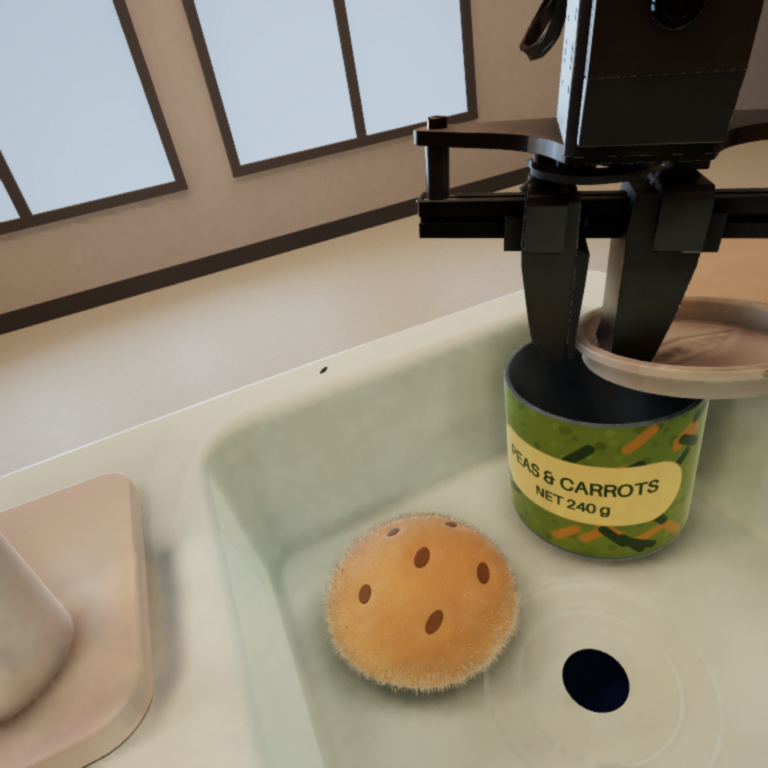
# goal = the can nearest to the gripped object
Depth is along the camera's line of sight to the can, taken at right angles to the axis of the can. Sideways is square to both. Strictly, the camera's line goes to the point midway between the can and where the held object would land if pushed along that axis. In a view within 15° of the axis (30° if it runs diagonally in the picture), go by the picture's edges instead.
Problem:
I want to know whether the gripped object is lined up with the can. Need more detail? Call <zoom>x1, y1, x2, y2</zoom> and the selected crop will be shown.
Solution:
<zoom>338, 180, 768, 610</zoom>
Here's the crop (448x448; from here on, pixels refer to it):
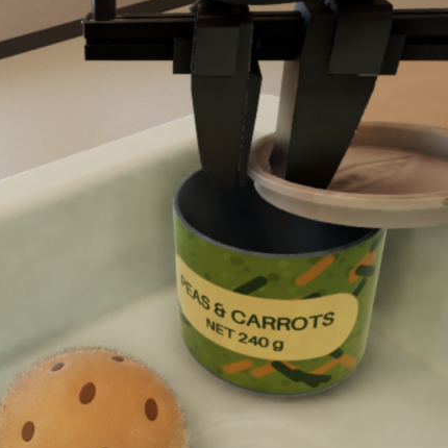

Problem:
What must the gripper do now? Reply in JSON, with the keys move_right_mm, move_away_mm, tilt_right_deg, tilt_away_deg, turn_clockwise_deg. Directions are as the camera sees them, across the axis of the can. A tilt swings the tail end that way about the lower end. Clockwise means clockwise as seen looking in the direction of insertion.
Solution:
{"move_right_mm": -23.0, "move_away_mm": 2.4, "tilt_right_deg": 2, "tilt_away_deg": -8, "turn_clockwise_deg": 0}

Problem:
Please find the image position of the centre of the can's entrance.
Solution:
(274, 196)

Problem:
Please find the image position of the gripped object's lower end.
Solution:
(360, 184)

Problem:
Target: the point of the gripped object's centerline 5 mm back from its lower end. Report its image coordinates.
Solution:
(362, 167)

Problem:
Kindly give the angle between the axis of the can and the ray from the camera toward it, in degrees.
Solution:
59°

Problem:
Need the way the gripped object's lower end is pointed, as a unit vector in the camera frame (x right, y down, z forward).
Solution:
[0.13, 0.91, 0.40]

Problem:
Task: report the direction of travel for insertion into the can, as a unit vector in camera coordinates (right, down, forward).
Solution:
[0.16, 0.84, 0.52]

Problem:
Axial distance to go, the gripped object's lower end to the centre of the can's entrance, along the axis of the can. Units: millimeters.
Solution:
7.9 mm

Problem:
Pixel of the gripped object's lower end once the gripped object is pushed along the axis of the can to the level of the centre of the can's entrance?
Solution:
(357, 207)

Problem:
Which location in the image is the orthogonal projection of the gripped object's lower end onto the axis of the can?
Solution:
(275, 175)
